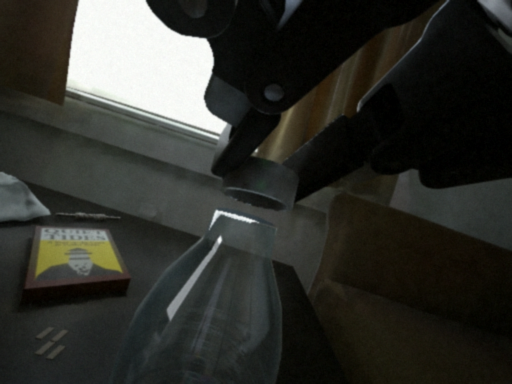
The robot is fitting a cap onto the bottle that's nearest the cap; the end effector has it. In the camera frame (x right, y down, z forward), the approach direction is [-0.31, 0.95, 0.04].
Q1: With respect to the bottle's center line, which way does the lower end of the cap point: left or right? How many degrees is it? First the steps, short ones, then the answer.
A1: Lower end at [255, 200]
10 mm back along its center line: [262, 177]
If it were straight, that would be at [263, 176]
The difference has a component of 1.0 px left
At about 2.48 px/mm, that's 1.0 / 2.48 = 0.4 mm
Its top leans asin(0.4 / 10) = 2° that way, so its lower end points right
Answer: 2° right
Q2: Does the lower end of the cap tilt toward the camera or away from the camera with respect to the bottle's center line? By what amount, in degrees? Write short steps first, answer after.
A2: If it were straight, the cap would be seen about 85° from end-on
It's seen about 101° from end-on
Its top leans 101 - 85 = 16° away from the camera, so its lower end points toward the camera
Answer: 16° toward
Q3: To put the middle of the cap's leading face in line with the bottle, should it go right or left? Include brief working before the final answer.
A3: Lower end at [255, 200], bottle at [246, 217]
Gap along the axis ≈ 7.6 mm
Pushed straight on, it lands at [249, 218]
Its miss has a component of 3.1 px right
Scale that way ≈ 2.51 px/mm
Offset = 3.1 / 2.51 = 1.2 mm
Answer: Left
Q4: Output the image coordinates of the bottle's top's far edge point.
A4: [248, 213]
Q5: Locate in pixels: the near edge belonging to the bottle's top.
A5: [244, 224]
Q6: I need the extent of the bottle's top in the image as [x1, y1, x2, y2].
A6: [215, 207, 277, 230]
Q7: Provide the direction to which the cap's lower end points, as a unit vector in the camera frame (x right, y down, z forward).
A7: [-0.26, 0.94, -0.22]
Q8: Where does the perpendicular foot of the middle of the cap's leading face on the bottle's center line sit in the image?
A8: [252, 199]
